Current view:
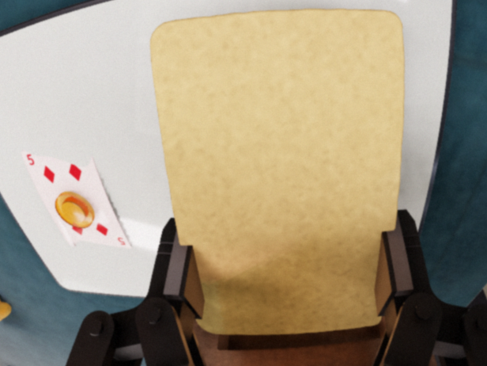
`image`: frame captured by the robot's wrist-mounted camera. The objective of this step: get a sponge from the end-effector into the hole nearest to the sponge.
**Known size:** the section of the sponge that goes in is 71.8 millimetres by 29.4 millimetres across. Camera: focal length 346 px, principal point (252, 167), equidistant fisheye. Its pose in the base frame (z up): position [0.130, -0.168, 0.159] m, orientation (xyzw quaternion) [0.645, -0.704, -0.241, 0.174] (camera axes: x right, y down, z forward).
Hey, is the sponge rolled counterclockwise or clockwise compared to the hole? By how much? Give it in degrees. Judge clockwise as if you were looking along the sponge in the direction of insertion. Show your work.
Across its leading end, its midline runs from (214, 309) to (367, 303)
Matched to the hole, that would run from (214, 311) to (367, 301)
So it's rolled about 1° clockwise
So: Clockwise, 1°
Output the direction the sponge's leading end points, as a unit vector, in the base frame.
[-0.98, 0.01, 0.21]
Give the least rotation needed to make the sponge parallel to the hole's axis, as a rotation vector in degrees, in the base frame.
[0, -12, 1]
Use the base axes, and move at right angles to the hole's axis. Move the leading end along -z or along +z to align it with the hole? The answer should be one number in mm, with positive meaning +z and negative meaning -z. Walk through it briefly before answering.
Move right ≈ 5.8 mm, along [0.00, -1.00, 0.01]
Move to the far side ≈ 0.0 mm, along [0.00, -0.01, -1.00]
z: 5.8 × 0.01 + 0.0 × -1.0 = 0.1 mm
So: 0.1
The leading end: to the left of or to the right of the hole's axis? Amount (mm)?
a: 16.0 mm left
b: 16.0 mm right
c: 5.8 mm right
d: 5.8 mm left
d
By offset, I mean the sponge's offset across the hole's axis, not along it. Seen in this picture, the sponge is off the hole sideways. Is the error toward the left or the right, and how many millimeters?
Toward the left, 5.8 mm
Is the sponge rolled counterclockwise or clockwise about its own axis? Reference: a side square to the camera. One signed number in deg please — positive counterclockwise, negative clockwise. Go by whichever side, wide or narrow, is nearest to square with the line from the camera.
1
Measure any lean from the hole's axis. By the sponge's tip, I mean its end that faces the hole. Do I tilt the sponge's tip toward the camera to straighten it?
No.
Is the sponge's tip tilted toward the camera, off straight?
Yes.
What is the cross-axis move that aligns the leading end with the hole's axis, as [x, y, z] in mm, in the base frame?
[0.0, -5.8, 0.1]
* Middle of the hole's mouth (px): (305, 314)
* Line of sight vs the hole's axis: 31°
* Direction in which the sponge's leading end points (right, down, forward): [0.08, 0.92, 0.37]
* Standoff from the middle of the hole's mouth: 5.2 mm
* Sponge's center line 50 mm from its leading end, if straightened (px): (287, 221)
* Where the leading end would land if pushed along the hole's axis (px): (291, 315)
